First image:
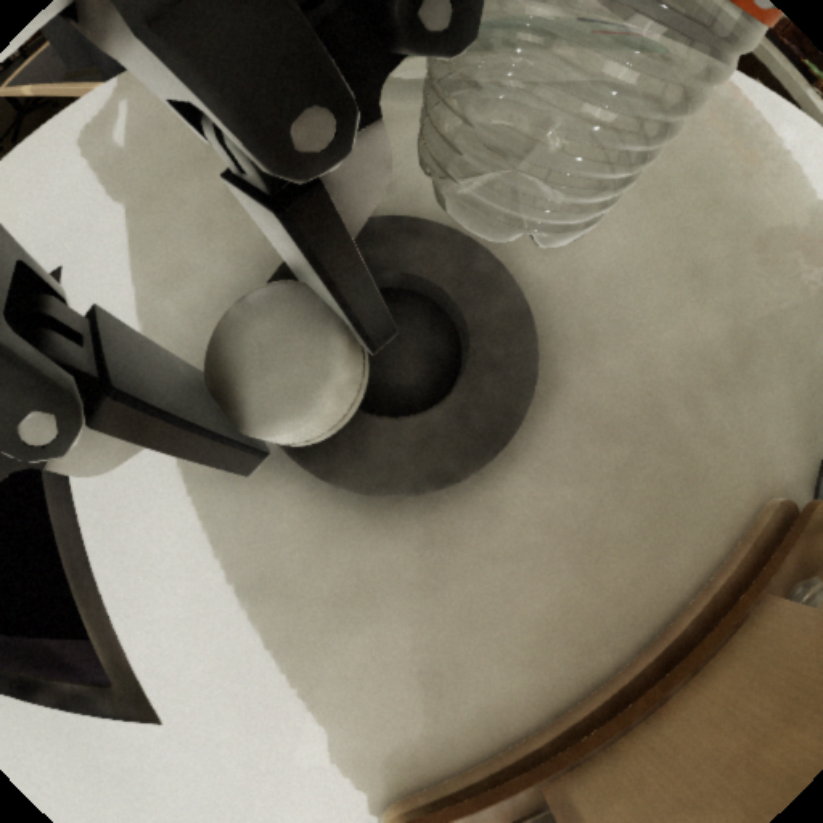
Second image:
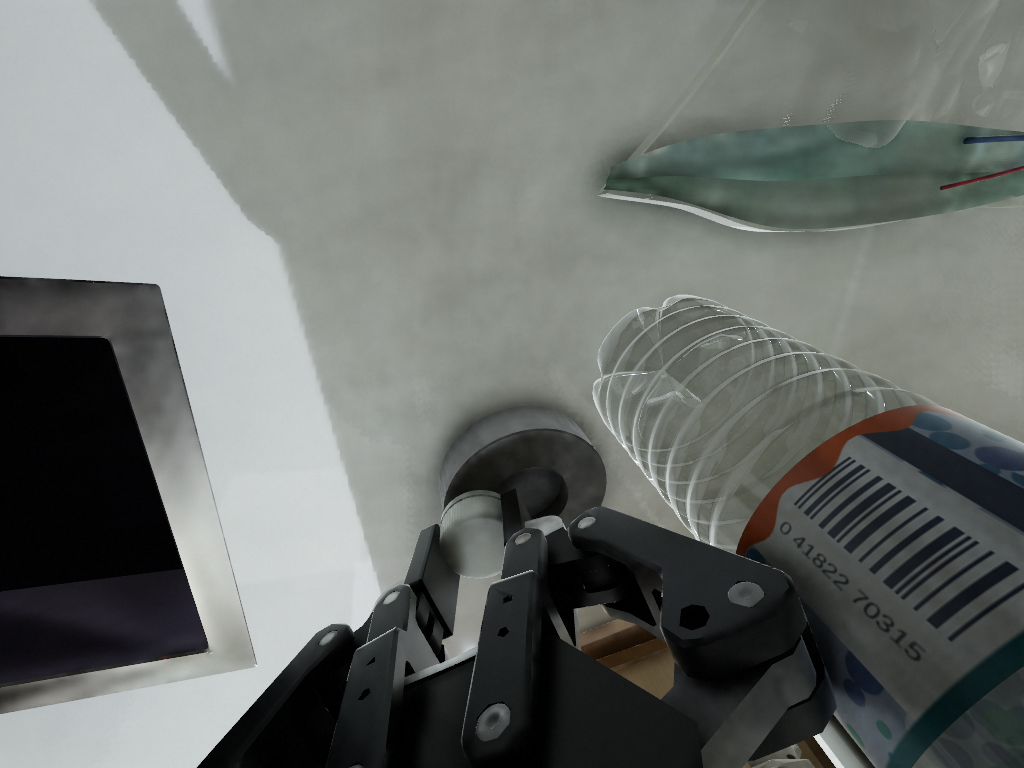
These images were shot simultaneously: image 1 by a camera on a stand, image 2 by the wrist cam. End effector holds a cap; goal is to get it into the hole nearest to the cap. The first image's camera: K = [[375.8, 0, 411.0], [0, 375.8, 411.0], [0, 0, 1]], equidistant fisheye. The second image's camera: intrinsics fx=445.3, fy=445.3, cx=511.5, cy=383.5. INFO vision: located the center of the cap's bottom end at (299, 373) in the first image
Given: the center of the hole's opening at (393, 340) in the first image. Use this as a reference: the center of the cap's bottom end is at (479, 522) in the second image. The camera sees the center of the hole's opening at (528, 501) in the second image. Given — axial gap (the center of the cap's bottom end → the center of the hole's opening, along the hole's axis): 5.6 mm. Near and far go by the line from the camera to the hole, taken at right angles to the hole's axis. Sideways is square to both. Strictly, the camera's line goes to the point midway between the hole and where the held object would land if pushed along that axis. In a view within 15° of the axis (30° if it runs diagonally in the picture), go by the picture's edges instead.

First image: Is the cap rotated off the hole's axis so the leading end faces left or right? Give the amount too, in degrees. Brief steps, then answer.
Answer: Leading end at (299, 373)
10 mm back along its center line: (278, 359)
If it were straight, that would be at (287, 362)
The difference has a component of 7.6 px left
At about 5.27 px/mm, that's 7.6 / 5.27 = 1.4 mm
Its tail end leans asin(1.4 / 10) = 8° that way, so its leading end points right
Final answer: right, 8°
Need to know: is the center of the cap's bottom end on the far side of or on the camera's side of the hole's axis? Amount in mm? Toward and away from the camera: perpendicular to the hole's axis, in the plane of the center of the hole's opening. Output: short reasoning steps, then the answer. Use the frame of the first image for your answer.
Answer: The first image: leading end at (299, 373), hole at (393, 340)
The second image: leading end at (479, 522), hole at (528, 501)
Let g be the gap along the axis, d the offset away from the first image's camera, and s the offset to the right in the first image
s ≈ -21.9 mm
In the first image it looks -8.0 mm out along the axis: 0.3 g + 0.86 d + 0.41 s = -8.0
In the second image it looks -0.2 mm out along the axis: 0.7 g - 0.68 d + 0.21 s = -0.2
Solving: g = 5.5 mm, d = -0.8 mm
Final answer: camera's side, 0.8 mm
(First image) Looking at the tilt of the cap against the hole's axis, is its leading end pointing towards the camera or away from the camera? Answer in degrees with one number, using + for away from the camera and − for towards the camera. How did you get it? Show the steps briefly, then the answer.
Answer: Leading end at (299, 373)
10 mm back along its center line: (278, 359)
If it were straight, that would be at (287, 362)
The difference has a component of 6.0 px away from the camera
At about 5.07 px/mm, that's 6.0 / 5.07 = 1.2 mm
Its tail end leans asin(1.2 / 10) = 7° that way, so its leading end points towards the camera
Final answer: -7
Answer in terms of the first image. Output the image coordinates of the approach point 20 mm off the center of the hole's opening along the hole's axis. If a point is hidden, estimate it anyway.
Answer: (395, 306)
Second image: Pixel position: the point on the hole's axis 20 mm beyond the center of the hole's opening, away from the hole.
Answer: (543, 537)
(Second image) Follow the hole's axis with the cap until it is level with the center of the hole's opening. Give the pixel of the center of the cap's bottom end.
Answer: (476, 513)
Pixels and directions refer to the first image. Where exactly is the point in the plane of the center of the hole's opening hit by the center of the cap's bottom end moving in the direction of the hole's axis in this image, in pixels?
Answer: (304, 379)
